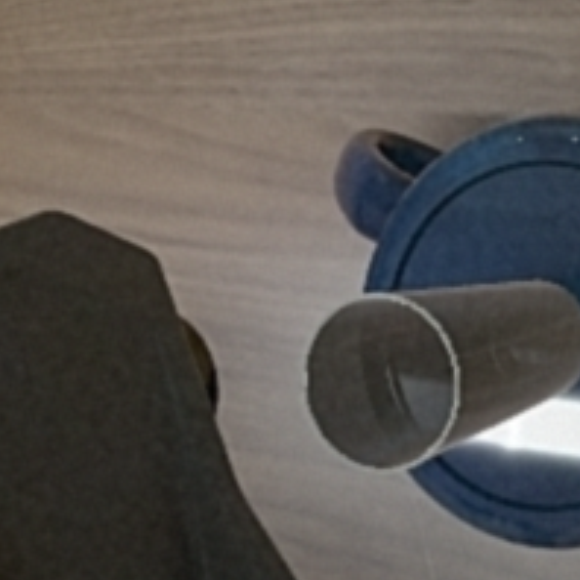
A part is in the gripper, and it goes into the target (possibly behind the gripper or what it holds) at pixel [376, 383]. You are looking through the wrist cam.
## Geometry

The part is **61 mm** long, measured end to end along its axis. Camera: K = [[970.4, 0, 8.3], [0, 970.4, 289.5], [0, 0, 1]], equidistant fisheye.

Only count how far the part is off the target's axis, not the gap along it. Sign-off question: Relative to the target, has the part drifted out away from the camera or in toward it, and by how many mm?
Out away from the camera, 15 mm

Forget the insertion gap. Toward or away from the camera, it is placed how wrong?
Too far away from the camera

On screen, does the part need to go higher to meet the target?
No

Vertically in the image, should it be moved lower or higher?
Lower
